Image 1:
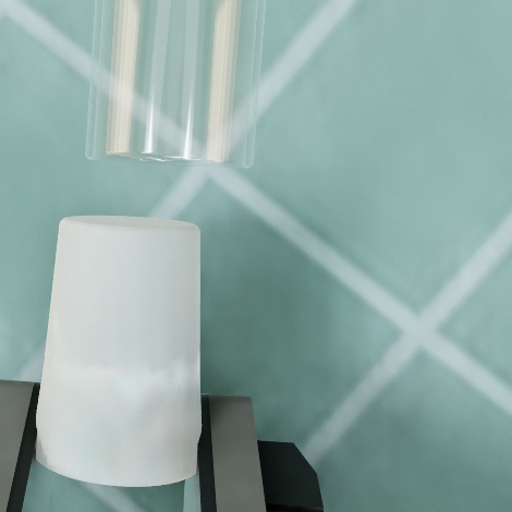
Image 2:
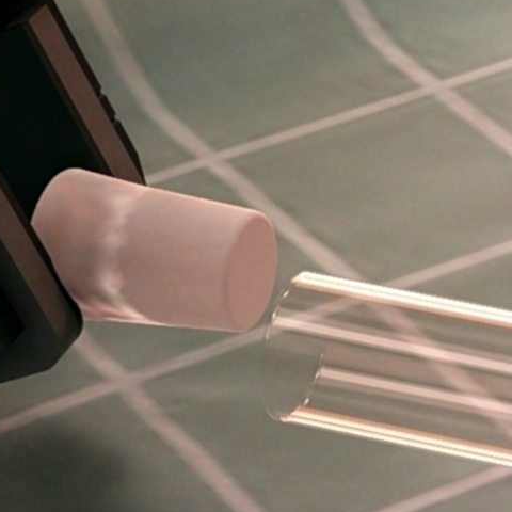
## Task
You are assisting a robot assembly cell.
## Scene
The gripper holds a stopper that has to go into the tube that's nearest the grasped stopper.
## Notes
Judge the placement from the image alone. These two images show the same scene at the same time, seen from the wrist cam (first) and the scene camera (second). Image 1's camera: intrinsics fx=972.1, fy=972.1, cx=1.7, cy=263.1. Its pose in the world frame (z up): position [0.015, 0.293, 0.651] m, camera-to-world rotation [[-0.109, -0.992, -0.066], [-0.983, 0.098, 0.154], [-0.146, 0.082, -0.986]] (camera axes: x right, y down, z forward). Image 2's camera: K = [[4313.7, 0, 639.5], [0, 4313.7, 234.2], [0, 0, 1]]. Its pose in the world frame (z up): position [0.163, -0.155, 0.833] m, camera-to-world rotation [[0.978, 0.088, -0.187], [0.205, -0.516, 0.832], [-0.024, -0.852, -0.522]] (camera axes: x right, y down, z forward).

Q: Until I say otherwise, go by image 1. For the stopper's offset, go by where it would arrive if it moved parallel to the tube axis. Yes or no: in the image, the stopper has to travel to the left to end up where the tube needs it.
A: No
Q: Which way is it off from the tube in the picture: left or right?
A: Left
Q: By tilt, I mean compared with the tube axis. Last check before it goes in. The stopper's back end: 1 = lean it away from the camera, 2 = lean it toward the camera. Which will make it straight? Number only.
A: 2
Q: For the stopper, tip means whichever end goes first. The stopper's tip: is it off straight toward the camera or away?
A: Toward, by 2°.
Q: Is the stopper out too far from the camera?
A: No
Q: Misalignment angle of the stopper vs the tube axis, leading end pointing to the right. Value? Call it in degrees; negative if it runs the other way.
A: -1
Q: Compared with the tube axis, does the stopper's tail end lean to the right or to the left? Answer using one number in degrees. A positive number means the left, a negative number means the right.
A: -1
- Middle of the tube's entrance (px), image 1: [167, 162]
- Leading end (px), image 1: [129, 220]
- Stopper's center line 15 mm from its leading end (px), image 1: [122, 350]
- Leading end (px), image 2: [252, 272]
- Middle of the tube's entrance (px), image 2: [292, 345]
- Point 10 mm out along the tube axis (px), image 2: [222, 331]
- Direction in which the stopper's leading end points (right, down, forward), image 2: [0.93, 0.14, -0.33]
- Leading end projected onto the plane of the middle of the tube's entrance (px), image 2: [301, 281]
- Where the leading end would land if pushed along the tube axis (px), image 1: [133, 159]
